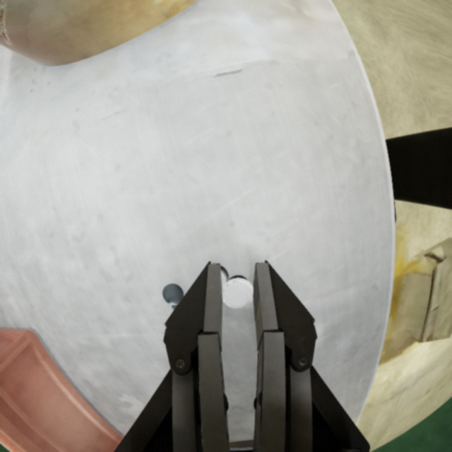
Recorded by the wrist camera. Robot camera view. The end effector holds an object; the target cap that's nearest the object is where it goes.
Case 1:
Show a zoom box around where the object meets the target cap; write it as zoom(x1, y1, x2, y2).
zoom(180, 230, 290, 340)
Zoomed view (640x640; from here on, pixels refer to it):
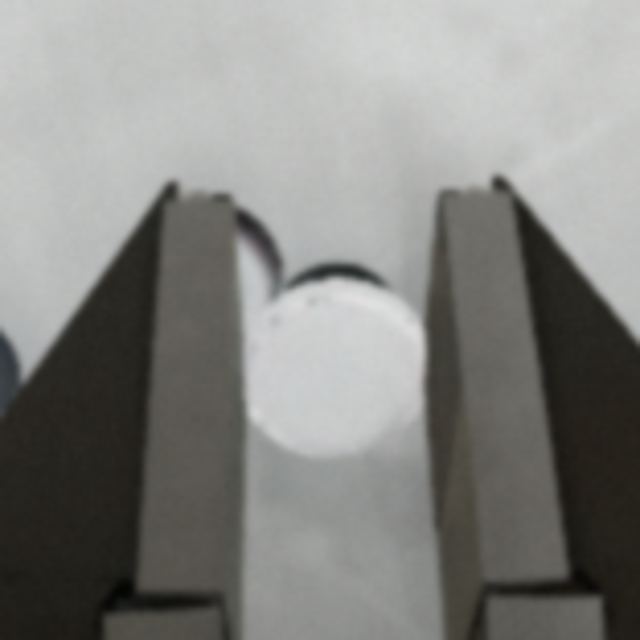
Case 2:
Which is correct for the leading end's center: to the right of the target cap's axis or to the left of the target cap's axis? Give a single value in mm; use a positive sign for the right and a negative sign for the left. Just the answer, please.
14
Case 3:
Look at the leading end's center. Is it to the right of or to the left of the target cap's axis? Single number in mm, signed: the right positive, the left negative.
14
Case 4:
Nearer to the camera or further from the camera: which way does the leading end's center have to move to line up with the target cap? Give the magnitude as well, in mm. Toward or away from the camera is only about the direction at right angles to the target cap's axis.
Further, 2 mm
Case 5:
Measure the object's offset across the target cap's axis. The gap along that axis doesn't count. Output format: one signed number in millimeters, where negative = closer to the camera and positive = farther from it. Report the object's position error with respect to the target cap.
-2
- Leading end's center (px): (334, 365)
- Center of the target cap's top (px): (202, 282)
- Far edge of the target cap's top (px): (205, 355)
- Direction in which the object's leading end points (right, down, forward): [-0.03, -0.19, 0.98]
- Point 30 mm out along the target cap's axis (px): (193, 412)
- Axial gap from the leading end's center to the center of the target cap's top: 24 mm
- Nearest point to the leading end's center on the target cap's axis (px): (195, 383)
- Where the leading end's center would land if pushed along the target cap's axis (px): (320, 266)
